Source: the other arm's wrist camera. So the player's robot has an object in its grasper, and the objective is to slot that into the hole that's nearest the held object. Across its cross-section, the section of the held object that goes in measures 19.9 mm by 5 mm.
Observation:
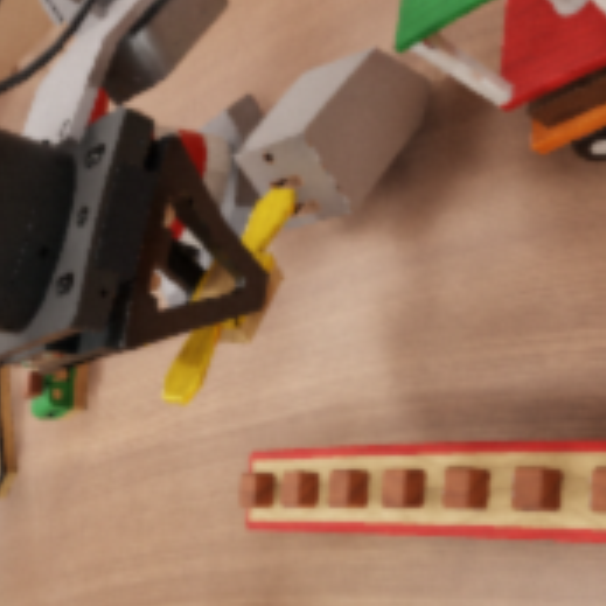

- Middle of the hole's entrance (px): (286, 184)
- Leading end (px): (285, 191)
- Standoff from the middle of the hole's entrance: 2.8 mm
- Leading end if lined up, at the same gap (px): (282, 189)
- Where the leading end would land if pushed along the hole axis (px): (289, 186)
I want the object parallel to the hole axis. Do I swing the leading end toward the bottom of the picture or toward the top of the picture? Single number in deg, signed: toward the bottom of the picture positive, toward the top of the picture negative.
+4
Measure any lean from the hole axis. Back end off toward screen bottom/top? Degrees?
Toward screen bottom, 4°
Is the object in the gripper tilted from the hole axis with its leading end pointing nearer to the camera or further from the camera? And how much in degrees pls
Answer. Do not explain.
0°
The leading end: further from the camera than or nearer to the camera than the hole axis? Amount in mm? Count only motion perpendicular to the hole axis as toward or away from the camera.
Hard to tell from this view: somewhere between 7.0 mm nearer and 4.0 mm further. A closer look or another angle would help.
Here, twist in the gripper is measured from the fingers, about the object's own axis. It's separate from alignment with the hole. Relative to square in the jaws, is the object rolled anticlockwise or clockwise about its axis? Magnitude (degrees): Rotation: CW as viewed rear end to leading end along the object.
Unclear from this view: probably between 22° clockwise and 9° anticlockwise. A closer look or another angle would help.
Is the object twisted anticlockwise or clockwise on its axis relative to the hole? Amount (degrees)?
Hard to tell from this view: somewhere between 42° clockwise and 10° clockwise. A closer look or another angle would help.
